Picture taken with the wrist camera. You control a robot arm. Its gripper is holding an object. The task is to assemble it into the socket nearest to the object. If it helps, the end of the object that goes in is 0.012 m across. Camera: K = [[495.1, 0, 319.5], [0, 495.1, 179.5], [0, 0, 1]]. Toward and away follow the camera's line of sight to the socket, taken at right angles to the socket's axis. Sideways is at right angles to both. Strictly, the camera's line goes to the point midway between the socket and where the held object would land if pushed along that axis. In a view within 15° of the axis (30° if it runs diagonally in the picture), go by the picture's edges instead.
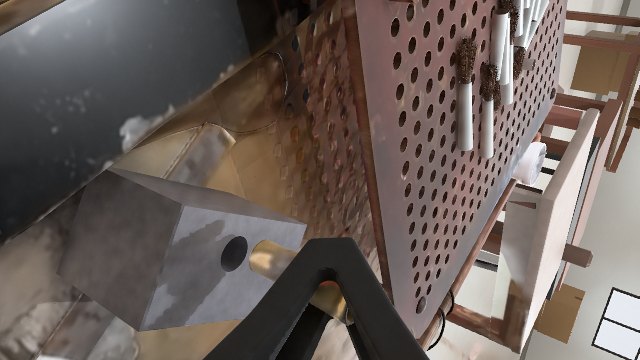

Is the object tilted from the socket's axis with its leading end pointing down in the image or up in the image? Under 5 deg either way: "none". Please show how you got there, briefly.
Leading end at (259, 254)
30 mm back along its center line: (335, 292)
If it were straight, that would be at (335, 291)
The difference has a component of 1.1 px down in the image
At about 3.44 px/mm, that's 1.1 / 3.44 = 0.3 mm
Its tail end leans asin(0.3 / 30) = 1° that way, so its leading end points up in the image
=> none
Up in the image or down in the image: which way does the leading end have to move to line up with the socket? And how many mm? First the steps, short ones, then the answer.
Leading end at (259, 254), socket at (234, 254)
Gap along the axis ≈ 10.4 mm
Pushed straight in, it lands at (236, 243)
Its miss has a component of 10.0 px up in the image
Scale that way ≈ 3.02 px/mm
Offset = 10.0 / 3.02 = 3.3 mm
=> 3.3 mm down
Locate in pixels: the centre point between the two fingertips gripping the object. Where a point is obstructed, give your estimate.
(334, 256)
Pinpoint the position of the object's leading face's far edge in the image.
(267, 259)
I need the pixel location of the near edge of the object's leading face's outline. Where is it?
(250, 250)
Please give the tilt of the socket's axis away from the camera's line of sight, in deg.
53
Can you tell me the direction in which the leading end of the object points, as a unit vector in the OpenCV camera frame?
[-0.81, -0.30, 0.51]
